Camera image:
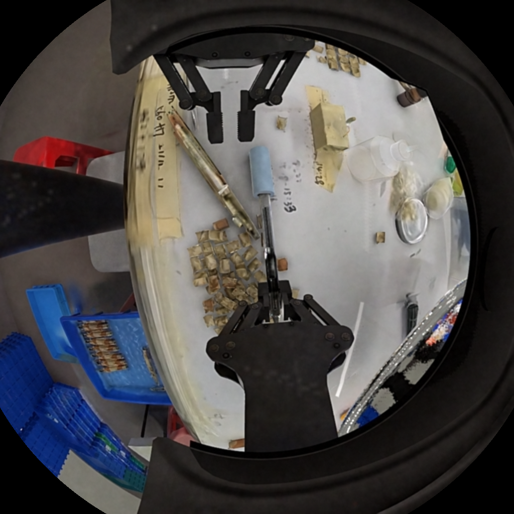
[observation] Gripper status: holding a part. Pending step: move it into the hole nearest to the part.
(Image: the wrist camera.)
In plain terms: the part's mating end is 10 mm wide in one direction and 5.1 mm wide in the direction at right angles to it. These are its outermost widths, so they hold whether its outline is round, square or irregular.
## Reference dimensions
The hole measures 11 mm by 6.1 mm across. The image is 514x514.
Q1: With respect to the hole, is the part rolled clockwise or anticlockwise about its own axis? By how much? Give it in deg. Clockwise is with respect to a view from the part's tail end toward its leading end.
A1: Hard to tell from this view: probably between 26° clockwise and 18° anticlockwise. A closer look or another angle would help.
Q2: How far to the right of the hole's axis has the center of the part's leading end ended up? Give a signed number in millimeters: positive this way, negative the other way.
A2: 0.2
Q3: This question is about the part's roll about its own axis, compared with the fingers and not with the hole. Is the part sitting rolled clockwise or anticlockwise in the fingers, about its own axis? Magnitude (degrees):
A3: Hard to tell from this view: somewhere between 20° clockwise and 24° anticlockwise. A closer look or another angle would help.
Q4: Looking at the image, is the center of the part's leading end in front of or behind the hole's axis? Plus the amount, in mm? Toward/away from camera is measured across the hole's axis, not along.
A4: Can't tell exactly from this view: somewhere between 10.0 mm in front and 1.0 mm behind. A closer look or another angle would help.
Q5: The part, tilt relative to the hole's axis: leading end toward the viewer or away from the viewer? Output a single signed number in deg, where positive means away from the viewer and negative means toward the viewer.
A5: -1
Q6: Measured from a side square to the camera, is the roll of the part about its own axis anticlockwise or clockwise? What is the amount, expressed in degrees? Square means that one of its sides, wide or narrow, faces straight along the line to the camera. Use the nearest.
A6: Hard to tell from this view: probably between 8° clockwise and 35° anticlockwise. I'd look again from closer, or from another side.
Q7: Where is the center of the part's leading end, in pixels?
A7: (264, 194)
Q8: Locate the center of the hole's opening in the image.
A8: (263, 194)
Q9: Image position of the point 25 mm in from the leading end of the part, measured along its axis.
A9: (266, 220)
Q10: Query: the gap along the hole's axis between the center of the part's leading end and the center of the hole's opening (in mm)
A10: 1.0
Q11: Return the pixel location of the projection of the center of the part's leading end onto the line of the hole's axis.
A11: (263, 195)
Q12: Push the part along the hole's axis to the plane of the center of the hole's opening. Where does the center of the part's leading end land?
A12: (263, 193)
